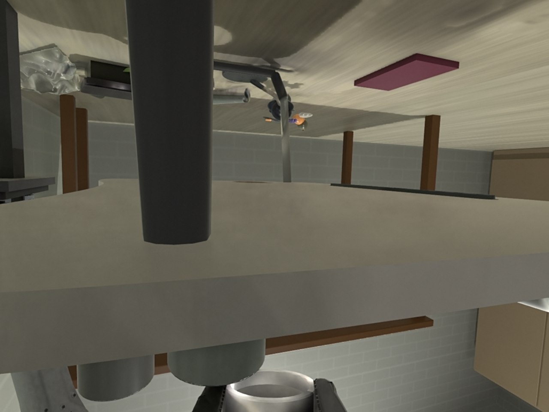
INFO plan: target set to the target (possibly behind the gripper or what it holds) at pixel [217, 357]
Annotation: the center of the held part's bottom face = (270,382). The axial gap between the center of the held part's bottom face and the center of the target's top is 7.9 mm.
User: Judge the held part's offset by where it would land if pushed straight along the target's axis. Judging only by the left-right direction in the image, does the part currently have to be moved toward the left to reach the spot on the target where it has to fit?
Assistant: Yes

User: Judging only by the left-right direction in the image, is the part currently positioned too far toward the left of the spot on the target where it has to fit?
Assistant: No

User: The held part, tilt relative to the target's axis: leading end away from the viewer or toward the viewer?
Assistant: away

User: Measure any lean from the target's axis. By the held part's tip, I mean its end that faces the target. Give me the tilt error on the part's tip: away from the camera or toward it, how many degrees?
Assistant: Away from the camera, 16°

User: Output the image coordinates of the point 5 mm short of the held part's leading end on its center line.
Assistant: (269,402)

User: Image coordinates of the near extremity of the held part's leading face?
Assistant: (274,401)

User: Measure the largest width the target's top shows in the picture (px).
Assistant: 98 px

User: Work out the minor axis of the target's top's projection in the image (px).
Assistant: 52 px

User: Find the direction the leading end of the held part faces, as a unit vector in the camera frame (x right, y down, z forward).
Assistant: [0.03, -0.98, 0.18]

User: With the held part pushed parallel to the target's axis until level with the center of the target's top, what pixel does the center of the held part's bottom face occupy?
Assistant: (271,355)

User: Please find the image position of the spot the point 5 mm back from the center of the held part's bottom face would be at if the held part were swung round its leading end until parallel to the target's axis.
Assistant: (269,399)

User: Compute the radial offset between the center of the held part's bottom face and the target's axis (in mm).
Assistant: 14.7 mm
